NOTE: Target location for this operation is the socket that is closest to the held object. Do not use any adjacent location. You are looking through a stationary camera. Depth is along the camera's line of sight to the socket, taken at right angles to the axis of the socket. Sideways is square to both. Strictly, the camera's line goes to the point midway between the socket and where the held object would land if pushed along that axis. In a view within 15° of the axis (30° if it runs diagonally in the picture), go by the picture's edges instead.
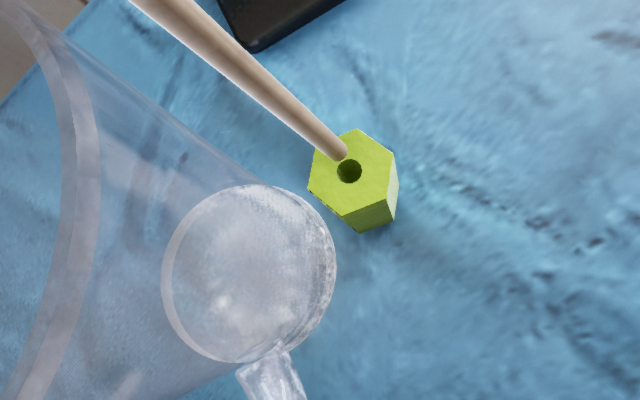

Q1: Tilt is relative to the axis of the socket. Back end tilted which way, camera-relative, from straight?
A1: Away from the camera.

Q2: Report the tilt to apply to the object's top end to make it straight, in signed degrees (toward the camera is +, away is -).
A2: +5°

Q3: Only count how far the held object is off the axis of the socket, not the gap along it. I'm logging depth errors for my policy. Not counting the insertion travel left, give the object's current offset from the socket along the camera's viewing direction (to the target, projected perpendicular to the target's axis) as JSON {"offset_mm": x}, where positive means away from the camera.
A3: {"offset_mm": 4.2}

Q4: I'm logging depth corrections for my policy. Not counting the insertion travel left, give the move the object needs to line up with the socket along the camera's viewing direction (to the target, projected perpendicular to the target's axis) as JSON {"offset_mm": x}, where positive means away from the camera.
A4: {"offset_mm": -4.2}

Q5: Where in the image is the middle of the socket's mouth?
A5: (349, 171)

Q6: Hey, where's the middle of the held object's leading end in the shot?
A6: (338, 152)

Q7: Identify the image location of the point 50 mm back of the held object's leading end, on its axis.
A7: (260, 84)

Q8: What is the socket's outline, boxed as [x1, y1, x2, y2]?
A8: [336, 159, 361, 183]

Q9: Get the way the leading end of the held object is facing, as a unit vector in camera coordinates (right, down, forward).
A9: [0.40, 0.20, 0.89]

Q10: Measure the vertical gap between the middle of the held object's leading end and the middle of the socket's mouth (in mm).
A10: 10.4 mm

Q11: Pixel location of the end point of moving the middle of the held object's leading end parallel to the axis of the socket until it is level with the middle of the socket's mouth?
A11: (344, 161)

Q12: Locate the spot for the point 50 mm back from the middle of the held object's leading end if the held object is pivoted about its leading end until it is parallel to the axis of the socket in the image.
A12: (296, 78)
